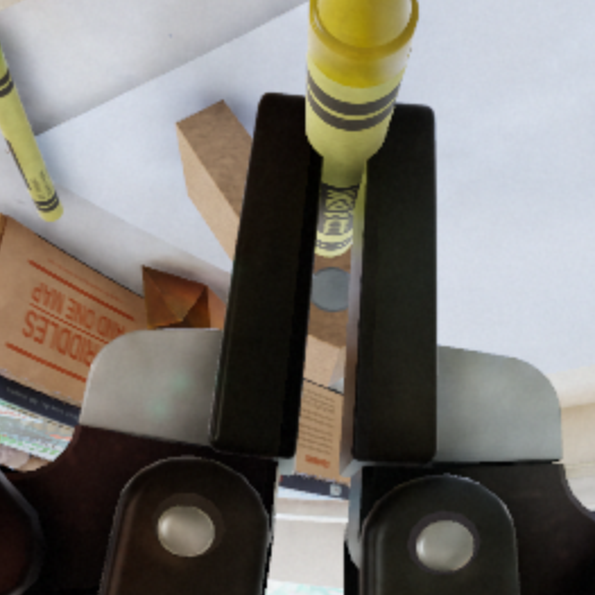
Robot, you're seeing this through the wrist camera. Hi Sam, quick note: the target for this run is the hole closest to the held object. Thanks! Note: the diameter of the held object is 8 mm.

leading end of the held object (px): (329, 234)
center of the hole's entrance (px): (332, 289)
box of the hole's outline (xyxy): [310, 269, 354, 309]
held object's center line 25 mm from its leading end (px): (334, 200)
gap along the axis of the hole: 27.7 mm
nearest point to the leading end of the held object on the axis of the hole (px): (343, 236)
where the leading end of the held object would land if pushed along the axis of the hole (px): (320, 288)
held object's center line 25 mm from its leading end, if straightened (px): (340, 165)
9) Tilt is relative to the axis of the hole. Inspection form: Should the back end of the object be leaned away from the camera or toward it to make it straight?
The back end should be leaned 13° away from the camera.
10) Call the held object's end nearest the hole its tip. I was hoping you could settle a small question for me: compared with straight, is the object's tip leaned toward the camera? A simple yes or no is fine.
No
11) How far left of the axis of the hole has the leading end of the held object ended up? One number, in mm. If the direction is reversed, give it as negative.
2.4
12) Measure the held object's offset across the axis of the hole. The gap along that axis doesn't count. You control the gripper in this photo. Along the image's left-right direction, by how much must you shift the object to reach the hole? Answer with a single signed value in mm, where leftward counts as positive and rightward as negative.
-2.4 mm
